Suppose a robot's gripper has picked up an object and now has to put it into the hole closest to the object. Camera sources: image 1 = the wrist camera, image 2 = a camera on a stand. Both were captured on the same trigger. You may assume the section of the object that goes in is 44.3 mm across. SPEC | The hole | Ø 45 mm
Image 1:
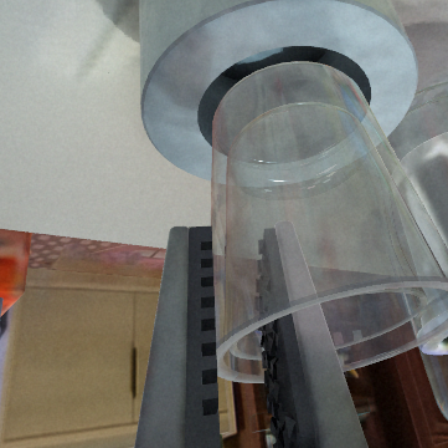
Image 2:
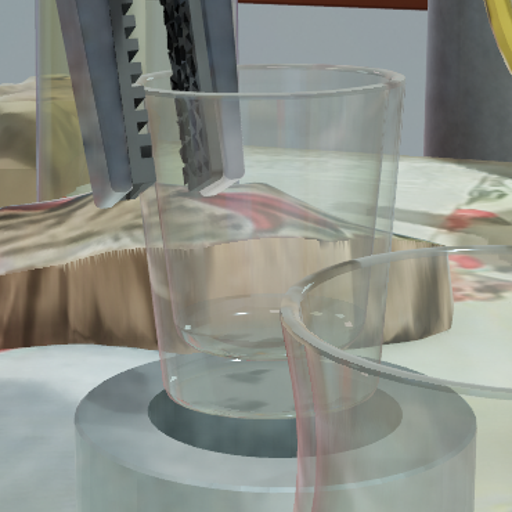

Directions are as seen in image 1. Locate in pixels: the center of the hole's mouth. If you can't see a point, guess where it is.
(287, 113)

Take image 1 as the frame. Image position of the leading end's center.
(289, 118)

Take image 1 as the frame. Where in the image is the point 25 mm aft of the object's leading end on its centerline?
(310, 200)

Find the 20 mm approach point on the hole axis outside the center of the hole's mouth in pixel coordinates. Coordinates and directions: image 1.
(302, 177)

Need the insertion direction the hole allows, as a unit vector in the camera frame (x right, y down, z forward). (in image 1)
[-0.22, -0.81, 0.54]

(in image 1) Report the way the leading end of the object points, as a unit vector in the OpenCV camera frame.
[-0.22, -0.78, 0.59]

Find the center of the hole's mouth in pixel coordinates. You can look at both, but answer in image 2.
(274, 409)

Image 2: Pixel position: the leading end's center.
(270, 389)

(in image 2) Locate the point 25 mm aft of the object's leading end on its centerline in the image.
(268, 252)

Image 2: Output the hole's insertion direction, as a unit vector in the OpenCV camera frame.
[0.00, 0.98, 0.20]

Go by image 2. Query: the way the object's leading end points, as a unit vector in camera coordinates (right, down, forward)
[0.02, 0.99, 0.15]

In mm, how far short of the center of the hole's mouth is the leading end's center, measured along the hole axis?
3 mm

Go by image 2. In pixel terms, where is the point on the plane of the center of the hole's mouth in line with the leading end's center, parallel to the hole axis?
(270, 406)

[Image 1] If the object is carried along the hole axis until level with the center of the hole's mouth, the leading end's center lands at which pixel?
(287, 108)

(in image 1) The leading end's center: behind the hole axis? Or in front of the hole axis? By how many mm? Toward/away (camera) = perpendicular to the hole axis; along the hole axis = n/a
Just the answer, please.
2 mm in front

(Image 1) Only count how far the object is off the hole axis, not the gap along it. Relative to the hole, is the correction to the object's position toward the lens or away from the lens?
Away from the lens

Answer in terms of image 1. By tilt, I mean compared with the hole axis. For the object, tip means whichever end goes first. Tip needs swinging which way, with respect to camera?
Toward the camera.

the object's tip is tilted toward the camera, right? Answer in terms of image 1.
no
